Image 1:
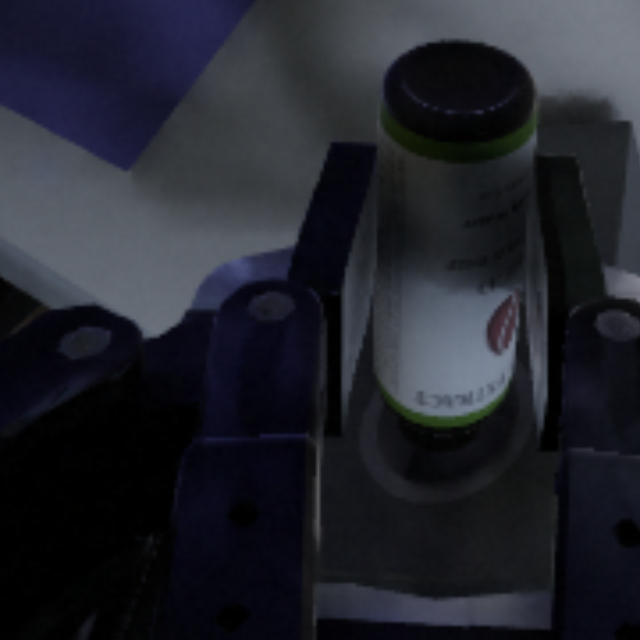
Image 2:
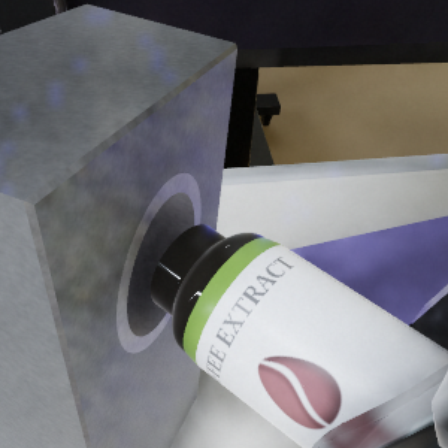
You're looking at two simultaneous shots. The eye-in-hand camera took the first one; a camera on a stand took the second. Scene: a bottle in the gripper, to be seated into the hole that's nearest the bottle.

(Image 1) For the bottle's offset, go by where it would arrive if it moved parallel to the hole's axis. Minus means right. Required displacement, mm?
-0.8 mm

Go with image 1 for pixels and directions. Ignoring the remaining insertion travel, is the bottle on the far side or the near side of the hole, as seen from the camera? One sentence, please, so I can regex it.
It is on the near side.

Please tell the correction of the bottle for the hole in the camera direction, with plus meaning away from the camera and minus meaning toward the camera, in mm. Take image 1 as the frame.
+1.9 mm

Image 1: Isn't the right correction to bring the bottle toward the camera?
No

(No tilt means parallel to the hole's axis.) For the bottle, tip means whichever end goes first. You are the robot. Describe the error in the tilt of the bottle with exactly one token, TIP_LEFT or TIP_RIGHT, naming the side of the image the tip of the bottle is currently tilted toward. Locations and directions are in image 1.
TIP_LEFT

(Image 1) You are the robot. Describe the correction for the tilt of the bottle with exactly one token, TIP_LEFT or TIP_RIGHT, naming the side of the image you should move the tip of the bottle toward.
TIP_RIGHT

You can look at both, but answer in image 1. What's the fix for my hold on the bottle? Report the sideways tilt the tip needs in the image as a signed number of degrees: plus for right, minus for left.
17°

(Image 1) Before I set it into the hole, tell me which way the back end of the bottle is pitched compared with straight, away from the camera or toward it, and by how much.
Toward the camera by 6°
